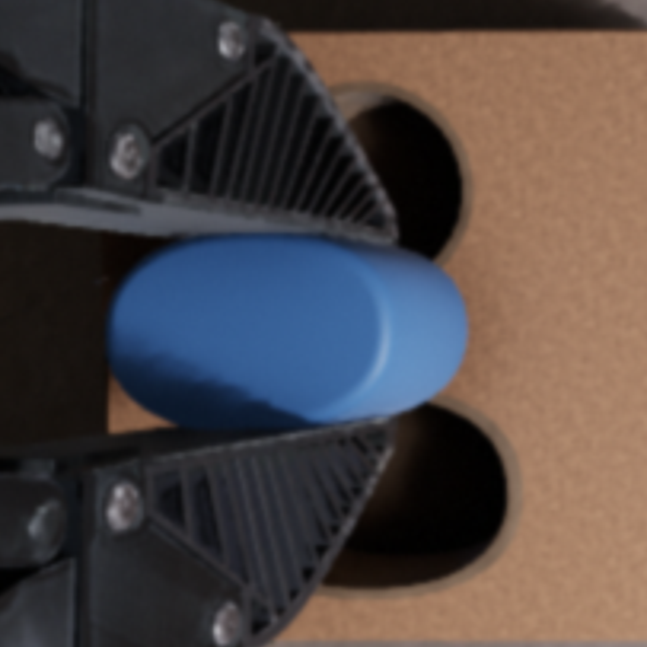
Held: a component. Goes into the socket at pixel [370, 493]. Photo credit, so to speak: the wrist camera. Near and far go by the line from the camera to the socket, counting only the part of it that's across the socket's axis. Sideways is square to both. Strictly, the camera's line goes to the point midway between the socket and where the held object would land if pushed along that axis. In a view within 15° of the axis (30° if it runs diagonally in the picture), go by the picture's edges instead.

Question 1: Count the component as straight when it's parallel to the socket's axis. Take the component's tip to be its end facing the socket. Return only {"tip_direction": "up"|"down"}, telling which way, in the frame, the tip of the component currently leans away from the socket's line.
{"tip_direction": "down"}

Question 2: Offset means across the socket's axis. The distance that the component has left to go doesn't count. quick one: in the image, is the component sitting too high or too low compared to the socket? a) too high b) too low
a

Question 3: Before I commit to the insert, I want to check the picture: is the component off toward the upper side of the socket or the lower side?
It's off toward the upper side in the picture.
